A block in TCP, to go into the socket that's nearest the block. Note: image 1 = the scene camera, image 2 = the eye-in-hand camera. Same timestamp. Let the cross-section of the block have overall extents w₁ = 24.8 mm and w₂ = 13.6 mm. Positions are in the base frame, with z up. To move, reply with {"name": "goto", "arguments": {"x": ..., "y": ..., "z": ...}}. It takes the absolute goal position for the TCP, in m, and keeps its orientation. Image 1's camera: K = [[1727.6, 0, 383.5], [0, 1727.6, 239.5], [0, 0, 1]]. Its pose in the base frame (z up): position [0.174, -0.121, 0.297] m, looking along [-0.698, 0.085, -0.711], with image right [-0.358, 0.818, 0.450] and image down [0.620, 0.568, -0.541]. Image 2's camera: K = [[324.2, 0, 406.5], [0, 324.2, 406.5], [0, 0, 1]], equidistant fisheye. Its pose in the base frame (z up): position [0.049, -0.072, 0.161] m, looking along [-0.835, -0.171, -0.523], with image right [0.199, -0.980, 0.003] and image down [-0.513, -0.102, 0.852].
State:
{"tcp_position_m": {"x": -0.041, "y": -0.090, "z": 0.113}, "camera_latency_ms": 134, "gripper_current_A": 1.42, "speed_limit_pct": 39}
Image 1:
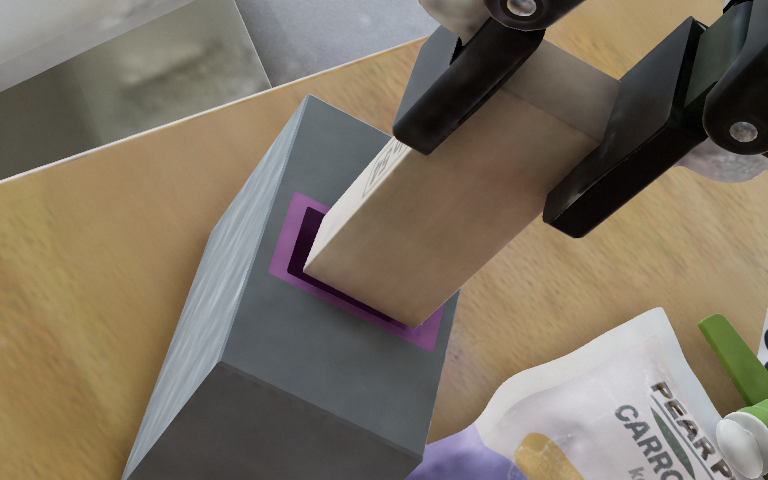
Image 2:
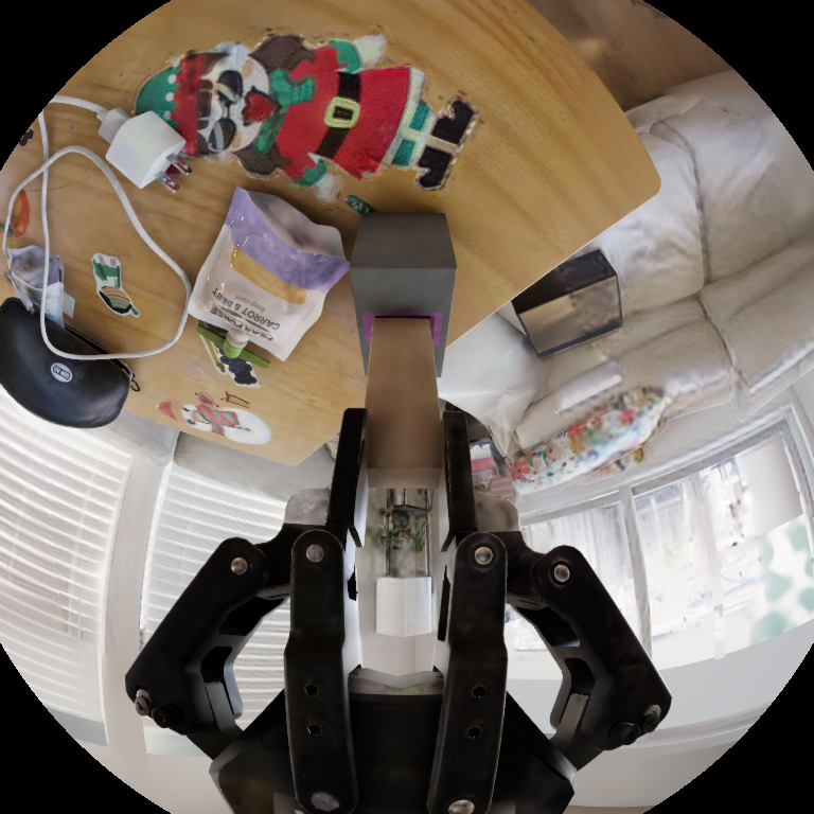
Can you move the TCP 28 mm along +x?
{"name": "goto", "arguments": {"x": -0.013, "y": -0.090, "z": 0.113}}

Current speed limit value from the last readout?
39%

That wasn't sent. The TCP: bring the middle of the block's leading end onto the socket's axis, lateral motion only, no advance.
{"name": "goto", "arguments": {"x": -0.043, "y": -0.091, "z": 0.113}}
